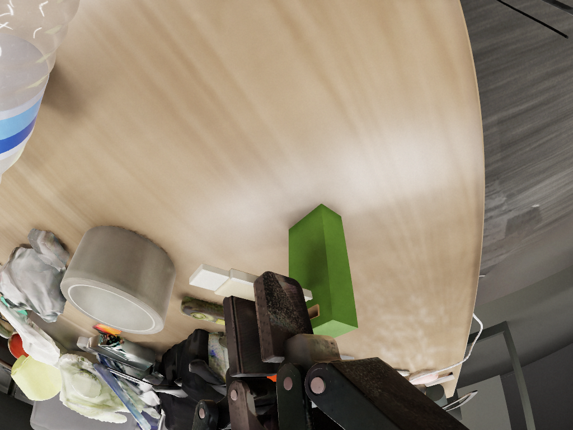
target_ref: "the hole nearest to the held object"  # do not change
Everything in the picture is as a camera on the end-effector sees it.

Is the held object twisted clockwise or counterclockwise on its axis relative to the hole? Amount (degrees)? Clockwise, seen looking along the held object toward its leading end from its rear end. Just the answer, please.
counterclockwise, 6 degrees
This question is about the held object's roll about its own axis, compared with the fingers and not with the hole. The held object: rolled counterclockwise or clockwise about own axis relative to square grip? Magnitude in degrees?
counterclockwise, 1 degree
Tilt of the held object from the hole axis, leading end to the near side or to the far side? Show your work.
If it were straight, the held object would be seen about 53° from end-on
It's seen about 48° from end-on
Its rear end leans 53 - 48 = 5° to the near side, so its leading end points to the far side
Answer: far side
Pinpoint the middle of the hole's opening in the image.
(306, 315)
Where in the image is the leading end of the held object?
(301, 301)
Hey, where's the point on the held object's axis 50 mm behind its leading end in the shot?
(208, 277)
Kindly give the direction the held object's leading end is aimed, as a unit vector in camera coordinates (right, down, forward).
[0.76, 0.34, 0.56]
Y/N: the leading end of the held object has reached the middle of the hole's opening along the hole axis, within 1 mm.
no
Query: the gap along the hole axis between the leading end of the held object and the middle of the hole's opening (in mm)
6.8 mm
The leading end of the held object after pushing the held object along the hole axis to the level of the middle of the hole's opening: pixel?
(311, 305)
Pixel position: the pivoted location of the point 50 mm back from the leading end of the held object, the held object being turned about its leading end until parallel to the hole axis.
(209, 262)
